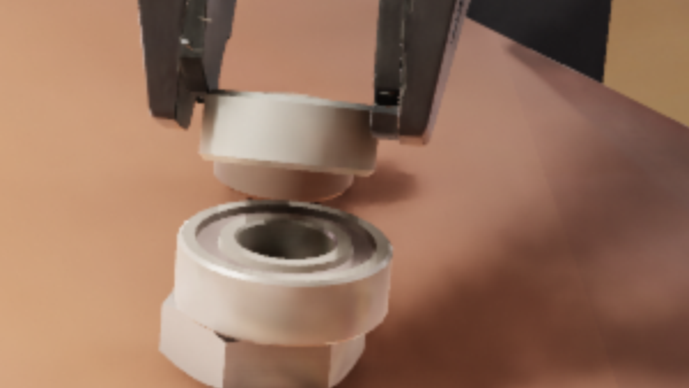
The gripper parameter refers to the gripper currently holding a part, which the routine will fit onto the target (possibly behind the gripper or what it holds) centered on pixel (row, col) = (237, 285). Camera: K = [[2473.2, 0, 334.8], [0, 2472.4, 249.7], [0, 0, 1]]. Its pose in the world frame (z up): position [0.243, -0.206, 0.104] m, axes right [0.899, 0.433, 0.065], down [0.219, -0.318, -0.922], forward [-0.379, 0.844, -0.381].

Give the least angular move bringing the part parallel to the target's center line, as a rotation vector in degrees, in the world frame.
[19, 7, 0]
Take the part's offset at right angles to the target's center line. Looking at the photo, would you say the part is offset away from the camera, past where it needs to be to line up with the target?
Yes
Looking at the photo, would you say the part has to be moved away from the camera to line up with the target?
No
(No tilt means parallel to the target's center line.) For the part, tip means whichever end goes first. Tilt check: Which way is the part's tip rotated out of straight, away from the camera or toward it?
The tip is rotated 20° toward the camera.
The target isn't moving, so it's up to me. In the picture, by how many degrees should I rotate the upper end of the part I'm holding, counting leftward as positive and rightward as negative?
2°
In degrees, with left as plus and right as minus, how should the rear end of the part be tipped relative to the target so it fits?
+2°
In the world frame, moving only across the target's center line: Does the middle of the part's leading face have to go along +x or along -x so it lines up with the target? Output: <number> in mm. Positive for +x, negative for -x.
0.9
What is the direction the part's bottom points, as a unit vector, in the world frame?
[0.11, -0.33, -0.94]
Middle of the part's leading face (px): (286, 168)
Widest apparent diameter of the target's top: 216 px
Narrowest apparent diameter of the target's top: 81 px
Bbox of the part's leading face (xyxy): [198, 159, 373, 177]
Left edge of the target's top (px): (177, 230)
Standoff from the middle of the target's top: 6.8 mm
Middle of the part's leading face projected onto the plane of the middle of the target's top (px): (282, 231)
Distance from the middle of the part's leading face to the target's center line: 1.5 mm
